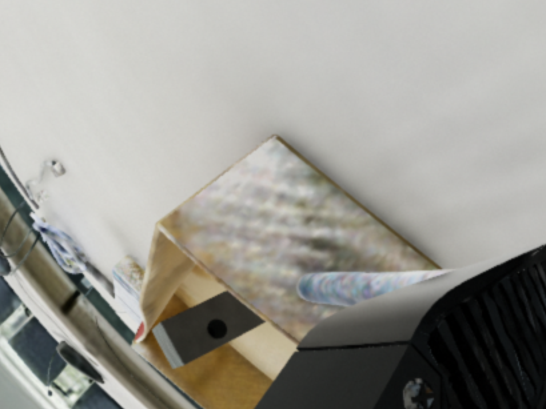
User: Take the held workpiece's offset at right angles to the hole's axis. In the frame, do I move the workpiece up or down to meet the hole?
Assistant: up
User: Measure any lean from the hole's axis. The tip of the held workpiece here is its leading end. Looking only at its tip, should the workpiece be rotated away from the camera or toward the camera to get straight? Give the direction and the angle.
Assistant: Toward the camera, 6°
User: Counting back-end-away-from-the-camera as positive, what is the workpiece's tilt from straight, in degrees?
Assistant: -6 degrees
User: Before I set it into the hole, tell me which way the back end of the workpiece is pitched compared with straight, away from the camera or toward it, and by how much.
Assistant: Toward the camera by 6°
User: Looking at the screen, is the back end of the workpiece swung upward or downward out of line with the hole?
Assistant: downward
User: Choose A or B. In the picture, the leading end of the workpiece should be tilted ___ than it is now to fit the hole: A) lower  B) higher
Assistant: A
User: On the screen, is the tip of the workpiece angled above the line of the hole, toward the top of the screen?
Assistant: Yes
